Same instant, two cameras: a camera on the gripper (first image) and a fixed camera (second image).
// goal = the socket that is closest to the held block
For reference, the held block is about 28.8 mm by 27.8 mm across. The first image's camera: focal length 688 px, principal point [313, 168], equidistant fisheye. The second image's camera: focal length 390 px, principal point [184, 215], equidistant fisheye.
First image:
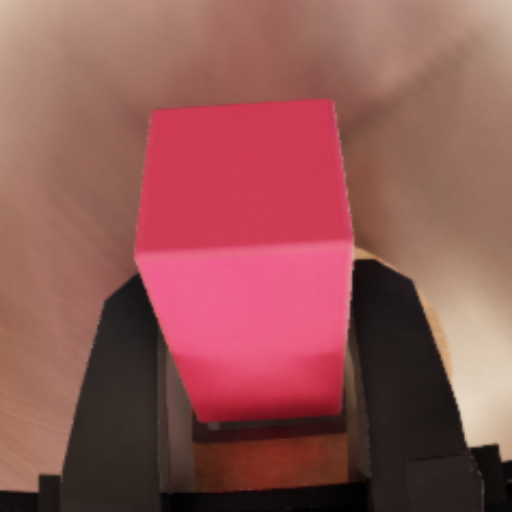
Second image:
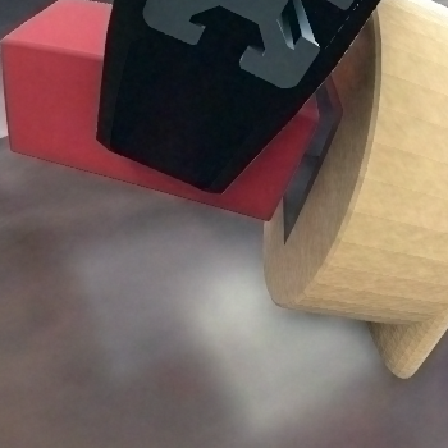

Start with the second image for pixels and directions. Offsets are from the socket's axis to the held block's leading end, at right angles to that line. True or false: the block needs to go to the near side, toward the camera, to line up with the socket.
False
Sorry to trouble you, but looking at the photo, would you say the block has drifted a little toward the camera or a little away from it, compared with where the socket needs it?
toward
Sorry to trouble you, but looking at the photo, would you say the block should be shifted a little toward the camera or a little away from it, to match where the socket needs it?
away
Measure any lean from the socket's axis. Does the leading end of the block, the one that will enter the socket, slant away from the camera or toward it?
away
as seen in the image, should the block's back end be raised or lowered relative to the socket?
it should be lowered.
